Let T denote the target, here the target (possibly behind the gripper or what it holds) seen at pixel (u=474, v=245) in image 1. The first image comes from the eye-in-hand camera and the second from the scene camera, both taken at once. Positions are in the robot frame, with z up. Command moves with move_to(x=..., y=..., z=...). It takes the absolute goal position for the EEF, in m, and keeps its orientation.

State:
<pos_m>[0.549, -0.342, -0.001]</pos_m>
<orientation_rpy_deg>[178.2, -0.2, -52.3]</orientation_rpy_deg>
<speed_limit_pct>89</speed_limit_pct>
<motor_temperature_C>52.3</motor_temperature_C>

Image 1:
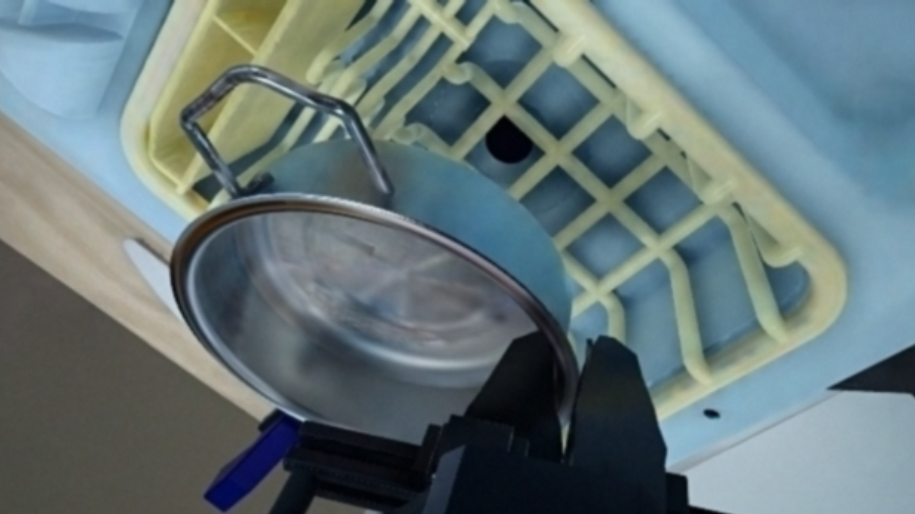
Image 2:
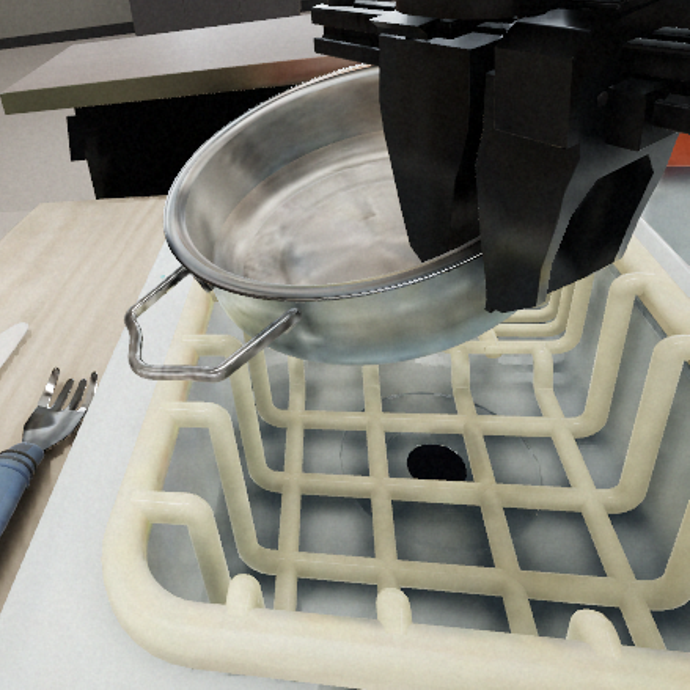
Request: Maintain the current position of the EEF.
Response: move_to(x=0.549, y=-0.342, z=-0.001)
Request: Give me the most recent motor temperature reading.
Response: 52.3 C
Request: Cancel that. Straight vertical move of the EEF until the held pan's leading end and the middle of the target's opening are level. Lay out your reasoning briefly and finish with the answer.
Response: Now at [0.549, -0.342, -0.001]
Move by [0.000, 0.000, -0.018]
x: 0.549 + 0.000 = 0.549
y: -0.342 + 0.000 = -0.342
z: -0.001 - 0.018 = -0.019
Final answer: move_to(x=0.549, y=-0.342, z=-0.019)
